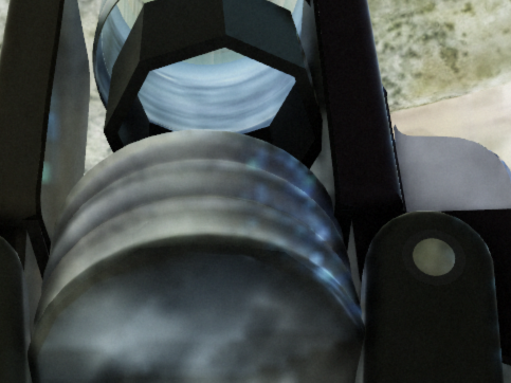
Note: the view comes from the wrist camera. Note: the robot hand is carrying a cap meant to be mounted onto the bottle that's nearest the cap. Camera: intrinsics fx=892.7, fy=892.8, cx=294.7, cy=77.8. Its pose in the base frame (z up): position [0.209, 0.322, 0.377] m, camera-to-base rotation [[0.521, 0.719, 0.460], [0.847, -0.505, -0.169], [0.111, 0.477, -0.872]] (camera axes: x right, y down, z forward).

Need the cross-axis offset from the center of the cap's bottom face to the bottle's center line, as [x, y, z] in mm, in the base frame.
[-5.3, 6.3, 0.0]

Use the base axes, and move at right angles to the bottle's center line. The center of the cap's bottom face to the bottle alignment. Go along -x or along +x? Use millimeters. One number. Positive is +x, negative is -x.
-5.3

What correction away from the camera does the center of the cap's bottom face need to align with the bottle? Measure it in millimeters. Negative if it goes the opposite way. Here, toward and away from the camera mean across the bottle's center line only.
-7.8

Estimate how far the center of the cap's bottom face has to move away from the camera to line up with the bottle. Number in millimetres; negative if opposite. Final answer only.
-7.8

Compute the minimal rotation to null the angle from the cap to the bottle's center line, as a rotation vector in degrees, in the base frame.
[0, 1, 0]

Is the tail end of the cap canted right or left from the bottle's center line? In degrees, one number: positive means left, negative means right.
0

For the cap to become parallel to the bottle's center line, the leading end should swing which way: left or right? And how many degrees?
0 degrees

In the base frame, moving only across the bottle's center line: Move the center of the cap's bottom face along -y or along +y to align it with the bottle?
+y

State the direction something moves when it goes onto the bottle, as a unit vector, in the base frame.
[0.00, 0.00, -1.00]
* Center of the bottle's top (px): (217, 136)
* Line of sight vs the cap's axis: 38 degrees
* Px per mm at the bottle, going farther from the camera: 7.8
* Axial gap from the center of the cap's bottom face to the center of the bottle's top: 8.9 mm
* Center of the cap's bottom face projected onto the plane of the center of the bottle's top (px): (197, 196)
